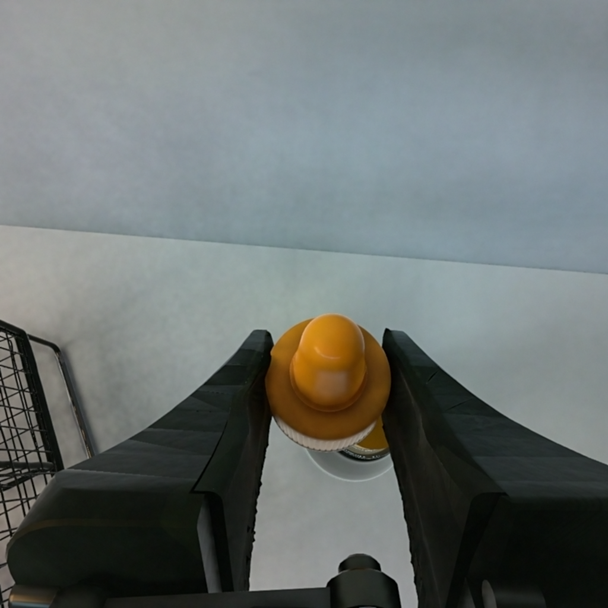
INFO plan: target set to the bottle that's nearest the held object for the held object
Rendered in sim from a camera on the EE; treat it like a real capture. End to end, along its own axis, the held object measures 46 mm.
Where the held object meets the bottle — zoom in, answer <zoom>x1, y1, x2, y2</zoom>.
<zoom>190, 240, 460, 510</zoom>
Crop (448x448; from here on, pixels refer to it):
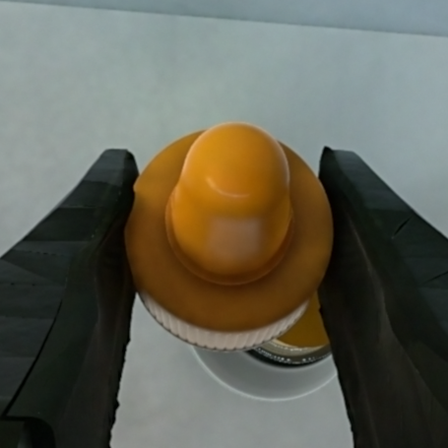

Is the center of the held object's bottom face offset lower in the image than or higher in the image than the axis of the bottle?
Higher

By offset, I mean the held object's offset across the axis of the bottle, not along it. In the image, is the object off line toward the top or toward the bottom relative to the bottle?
Toward the top

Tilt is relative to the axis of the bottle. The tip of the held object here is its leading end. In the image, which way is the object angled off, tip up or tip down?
Tip down

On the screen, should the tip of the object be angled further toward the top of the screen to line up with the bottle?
Yes

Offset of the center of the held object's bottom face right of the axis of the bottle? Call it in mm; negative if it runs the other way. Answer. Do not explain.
-18.0

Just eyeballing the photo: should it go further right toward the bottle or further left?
It should go further right.
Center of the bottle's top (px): (303, 284)
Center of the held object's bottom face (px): (224, 251)

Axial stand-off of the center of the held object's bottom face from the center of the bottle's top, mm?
Can't tell exactly when looking along the axis: probably 28 to 44 mm. A look from the side would settle it.
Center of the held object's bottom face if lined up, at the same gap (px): (333, 268)
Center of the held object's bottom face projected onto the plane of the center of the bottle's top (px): (218, 271)
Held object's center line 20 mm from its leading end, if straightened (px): (229, 234)
